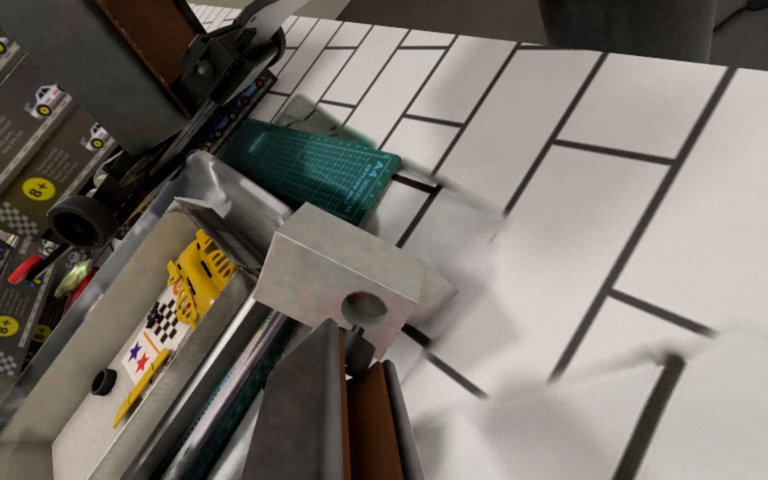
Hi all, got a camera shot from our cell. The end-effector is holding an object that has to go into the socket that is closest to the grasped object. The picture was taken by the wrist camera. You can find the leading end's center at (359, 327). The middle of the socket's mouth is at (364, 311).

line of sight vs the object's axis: 75°
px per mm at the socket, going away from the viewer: 2.2
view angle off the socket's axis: 39°
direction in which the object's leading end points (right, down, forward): [0.43, -0.77, 0.47]
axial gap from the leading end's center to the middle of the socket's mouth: 18.5 mm
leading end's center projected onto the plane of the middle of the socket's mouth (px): (371, 295)

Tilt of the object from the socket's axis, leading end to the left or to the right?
right

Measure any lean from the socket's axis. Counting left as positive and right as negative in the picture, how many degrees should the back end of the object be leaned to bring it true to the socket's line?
-7°

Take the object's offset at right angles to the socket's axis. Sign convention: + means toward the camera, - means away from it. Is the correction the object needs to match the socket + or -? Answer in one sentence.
The correction is -.

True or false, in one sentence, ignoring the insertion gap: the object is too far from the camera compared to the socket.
False, it is not too far from the camera.

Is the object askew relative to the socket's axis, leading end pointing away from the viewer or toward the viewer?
toward

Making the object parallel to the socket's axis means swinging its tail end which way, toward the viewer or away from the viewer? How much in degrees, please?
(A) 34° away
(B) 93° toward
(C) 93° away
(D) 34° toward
D
